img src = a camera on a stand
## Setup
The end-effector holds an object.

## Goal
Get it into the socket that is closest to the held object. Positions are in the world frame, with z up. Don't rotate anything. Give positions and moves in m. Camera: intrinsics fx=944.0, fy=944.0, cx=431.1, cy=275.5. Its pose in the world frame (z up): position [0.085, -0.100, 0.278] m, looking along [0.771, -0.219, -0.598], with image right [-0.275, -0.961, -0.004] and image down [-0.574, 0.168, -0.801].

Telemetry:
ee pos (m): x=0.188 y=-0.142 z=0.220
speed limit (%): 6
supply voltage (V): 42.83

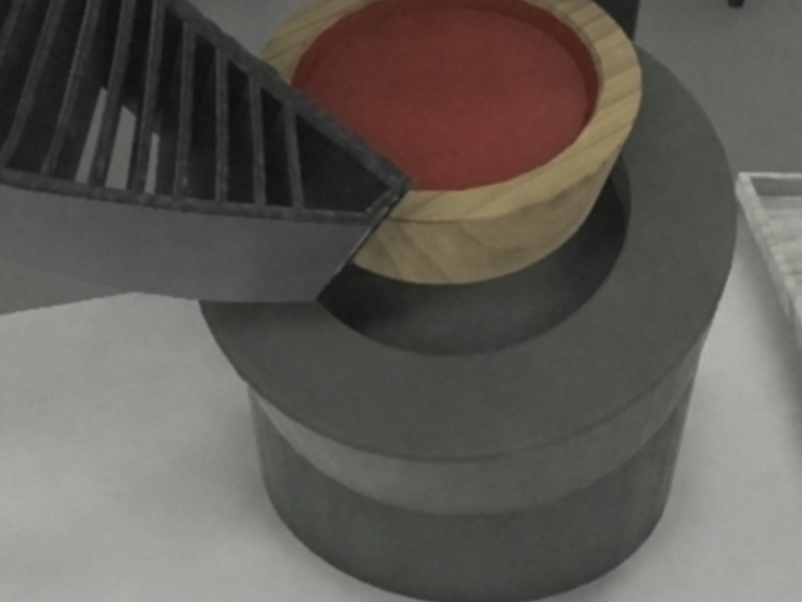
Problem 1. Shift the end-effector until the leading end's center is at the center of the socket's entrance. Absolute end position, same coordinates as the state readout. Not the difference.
x=0.192 y=-0.145 z=0.212
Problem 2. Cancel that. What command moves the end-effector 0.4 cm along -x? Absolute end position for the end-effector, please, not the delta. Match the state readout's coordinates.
x=0.184 y=-0.142 z=0.220
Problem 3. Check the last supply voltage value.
42.83 V
